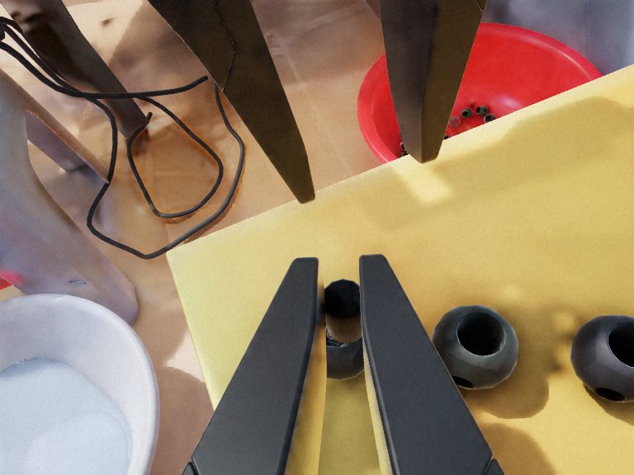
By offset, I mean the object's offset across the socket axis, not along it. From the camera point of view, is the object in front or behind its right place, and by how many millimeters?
In front, 3.5 mm

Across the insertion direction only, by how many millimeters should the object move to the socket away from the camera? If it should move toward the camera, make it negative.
+3.5 mm

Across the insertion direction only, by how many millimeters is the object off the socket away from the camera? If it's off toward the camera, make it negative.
-3.5 mm

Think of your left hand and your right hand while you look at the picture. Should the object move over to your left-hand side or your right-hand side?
It should move over to the left-hand side.

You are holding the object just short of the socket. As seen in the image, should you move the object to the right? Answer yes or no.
No

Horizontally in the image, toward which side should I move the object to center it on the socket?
The left.
